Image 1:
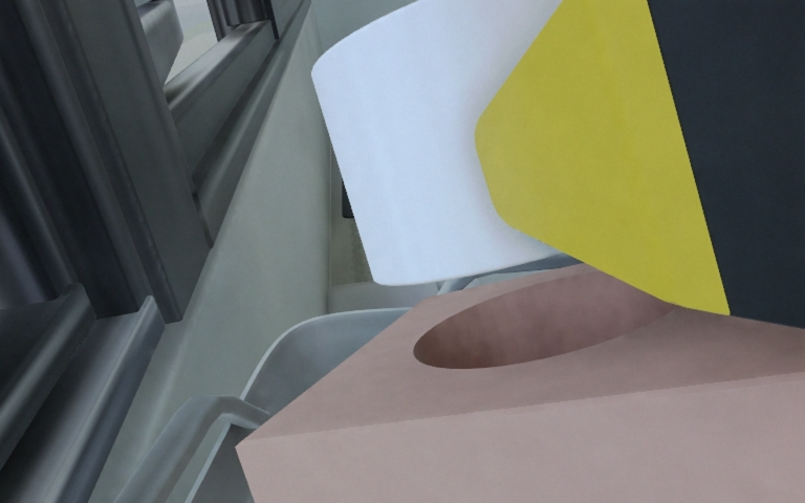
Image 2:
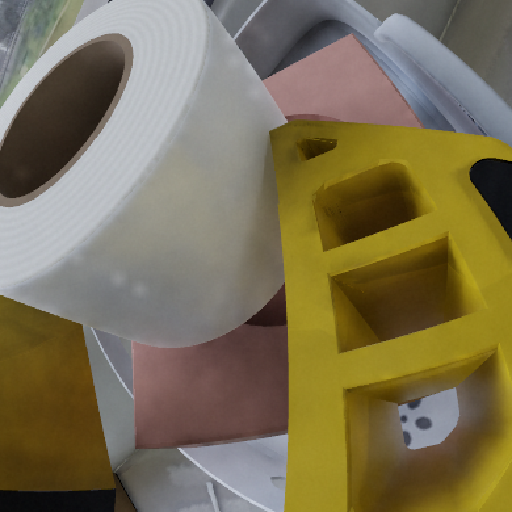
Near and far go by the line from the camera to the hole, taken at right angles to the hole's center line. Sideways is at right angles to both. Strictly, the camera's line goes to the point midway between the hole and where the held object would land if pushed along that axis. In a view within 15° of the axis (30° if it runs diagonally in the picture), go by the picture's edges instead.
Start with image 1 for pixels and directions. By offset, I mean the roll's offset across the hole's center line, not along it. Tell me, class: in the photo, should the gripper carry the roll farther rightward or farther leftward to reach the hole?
It should carry it farther leftward.
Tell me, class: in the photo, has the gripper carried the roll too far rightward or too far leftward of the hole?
It has carried it too far rightward.
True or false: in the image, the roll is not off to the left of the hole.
True
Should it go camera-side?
No.
